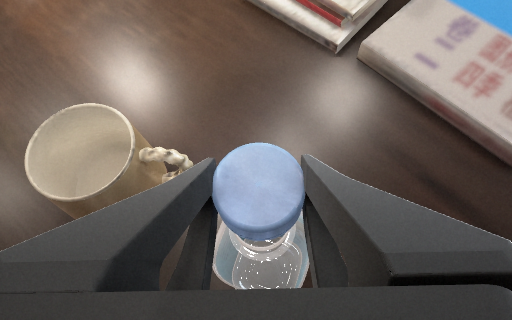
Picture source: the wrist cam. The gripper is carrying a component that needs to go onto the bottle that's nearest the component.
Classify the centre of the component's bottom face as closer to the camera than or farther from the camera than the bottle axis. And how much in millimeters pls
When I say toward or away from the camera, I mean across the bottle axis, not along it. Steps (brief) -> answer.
Bottom at (260, 198), bottle at (260, 217)
Gap along the axis ≈ 30.5 mm
Pushed straight on, it lands at (262, 221)
Its miss has a component of 4.3 px closer to the camera
Scale that way ≈ 2.22 px/mm
Offset = 4.3 / 2.22 = 1.9 mm
Answer: closer, 1.9 mm
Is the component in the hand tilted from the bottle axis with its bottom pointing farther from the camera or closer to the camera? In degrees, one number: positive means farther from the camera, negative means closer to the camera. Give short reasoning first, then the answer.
If it were straight, the component would be seen about 19° from end-on
It's seen about 17° from end-on
Its back end leans 19 - 17 = 2° closer to the camera, so its bottom points farther from the camera
Answer: 2
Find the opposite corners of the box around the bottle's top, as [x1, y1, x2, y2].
[230, 188, 291, 247]
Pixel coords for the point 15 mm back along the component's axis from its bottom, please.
(258, 184)
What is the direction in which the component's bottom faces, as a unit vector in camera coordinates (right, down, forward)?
[0.05, 0.39, 0.92]
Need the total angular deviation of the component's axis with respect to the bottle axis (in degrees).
3°
